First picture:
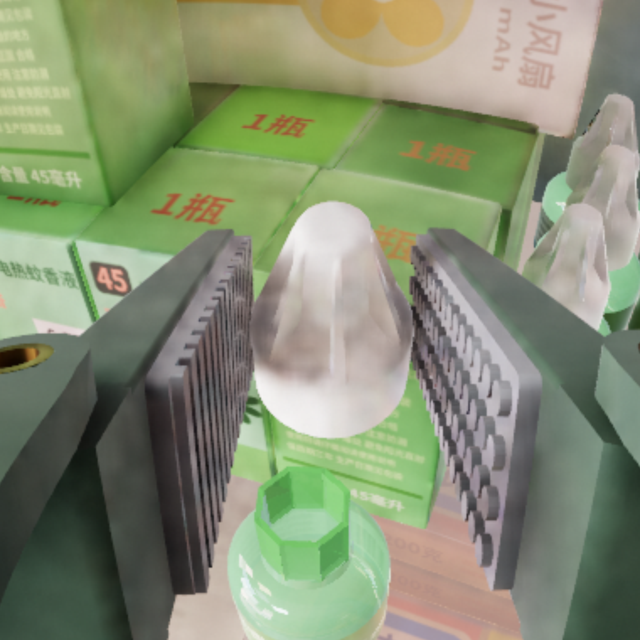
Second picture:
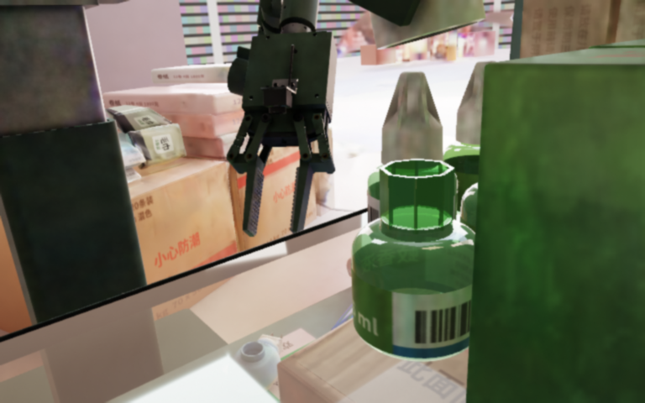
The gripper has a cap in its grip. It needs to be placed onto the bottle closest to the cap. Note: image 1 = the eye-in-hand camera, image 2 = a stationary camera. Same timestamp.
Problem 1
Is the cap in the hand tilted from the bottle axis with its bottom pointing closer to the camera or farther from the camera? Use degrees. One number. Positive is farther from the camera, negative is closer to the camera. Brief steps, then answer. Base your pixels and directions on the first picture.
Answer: Bottom at (331, 369)
30 mm back along its center line: (332, 266)
If it were straight, that would be at (327, 234)
The difference has a component of 28.1 px closer to the camera
At about 4.22 px/mm, that's 28.1 / 4.22 = 6.7 mm
Its rear end leans asin(6.7 / 30) = 13° that way, so its bottom points farther from the camera
So: +13
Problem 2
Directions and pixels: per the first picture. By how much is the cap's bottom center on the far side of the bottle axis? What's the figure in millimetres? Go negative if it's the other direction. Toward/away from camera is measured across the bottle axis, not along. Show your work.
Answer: The first picture: bottom at (331, 369), bottle at (302, 505)
The second picture: bottom at (430, 35), bottle at (416, 167)
Let g be the gap along the axis, d the offset away from the first picture's camera, and s the offset to the right in the first picture
s ≈ 7.2 mm
In the first picture it looks 23.4 mm out along the axis: 0.53 g + 0.85 d - 0.04 s = 23.4
In the second picture it looks 33.0 mm out along the axis: 0.96 g - 0.07 d - 0.25 s = 33.0
Solving: g = 36.6 mm, d = 5.0 mm
So: +5.0
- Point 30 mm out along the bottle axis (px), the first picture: (293, 417)
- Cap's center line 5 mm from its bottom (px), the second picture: (425, 15)
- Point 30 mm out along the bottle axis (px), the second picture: (417, 61)
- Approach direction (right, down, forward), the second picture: [0.05, 0.94, 0.33]
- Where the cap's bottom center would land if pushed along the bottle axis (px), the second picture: (427, 175)
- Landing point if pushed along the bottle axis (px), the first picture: (334, 483)
